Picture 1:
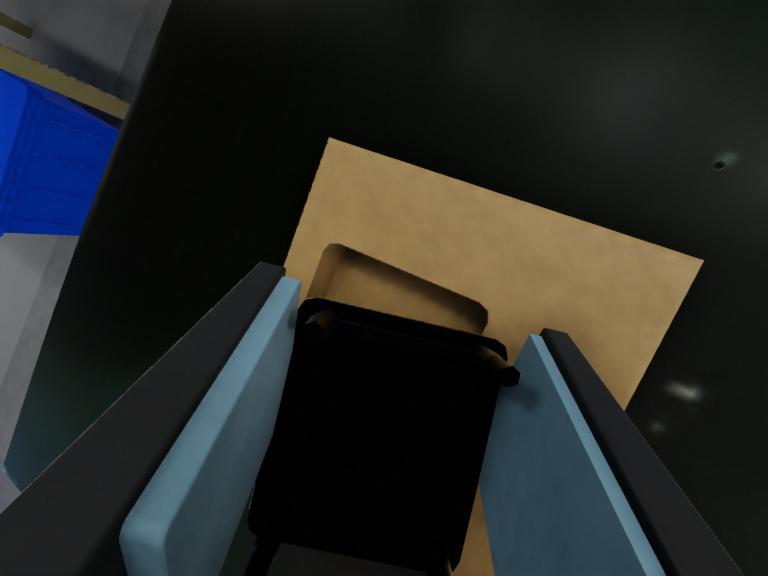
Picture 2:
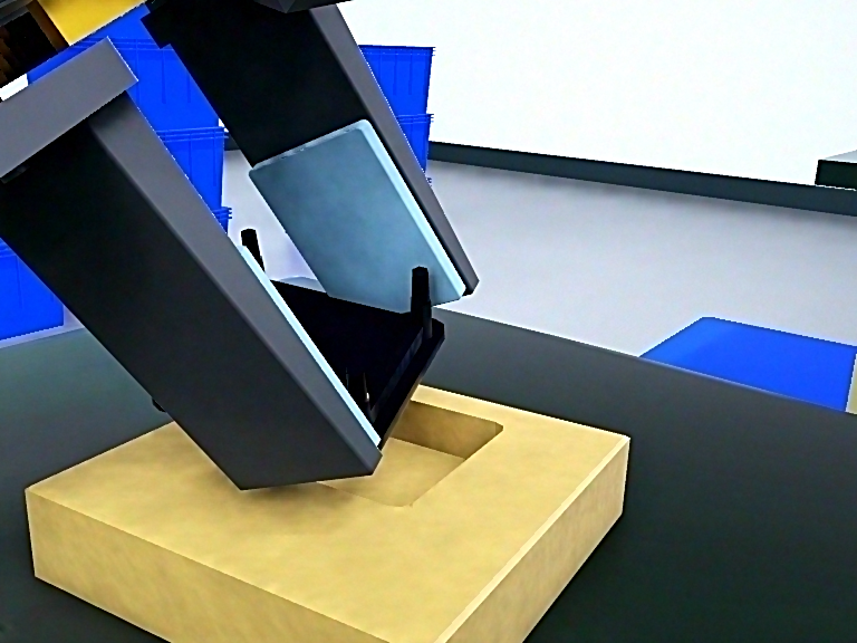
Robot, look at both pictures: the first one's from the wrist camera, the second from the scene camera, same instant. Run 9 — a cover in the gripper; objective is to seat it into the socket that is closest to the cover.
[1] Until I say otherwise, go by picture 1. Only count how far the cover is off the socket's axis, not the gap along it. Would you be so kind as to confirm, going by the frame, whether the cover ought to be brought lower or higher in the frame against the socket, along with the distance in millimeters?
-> Higher, 9 mm
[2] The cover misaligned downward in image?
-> Yes
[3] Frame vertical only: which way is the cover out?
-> Toward the bottom
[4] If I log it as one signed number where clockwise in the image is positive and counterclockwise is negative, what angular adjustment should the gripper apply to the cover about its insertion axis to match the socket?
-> 9°
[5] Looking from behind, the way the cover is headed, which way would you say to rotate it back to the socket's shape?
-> Clockwise.
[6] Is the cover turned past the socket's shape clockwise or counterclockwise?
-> counterclockwise
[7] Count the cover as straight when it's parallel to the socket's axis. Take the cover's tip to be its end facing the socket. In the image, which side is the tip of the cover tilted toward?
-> Left
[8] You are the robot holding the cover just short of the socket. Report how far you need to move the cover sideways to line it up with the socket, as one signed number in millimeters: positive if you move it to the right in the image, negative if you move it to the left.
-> -9 mm
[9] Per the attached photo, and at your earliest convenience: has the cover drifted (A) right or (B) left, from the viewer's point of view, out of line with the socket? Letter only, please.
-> A
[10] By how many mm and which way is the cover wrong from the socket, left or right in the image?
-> 9 mm right
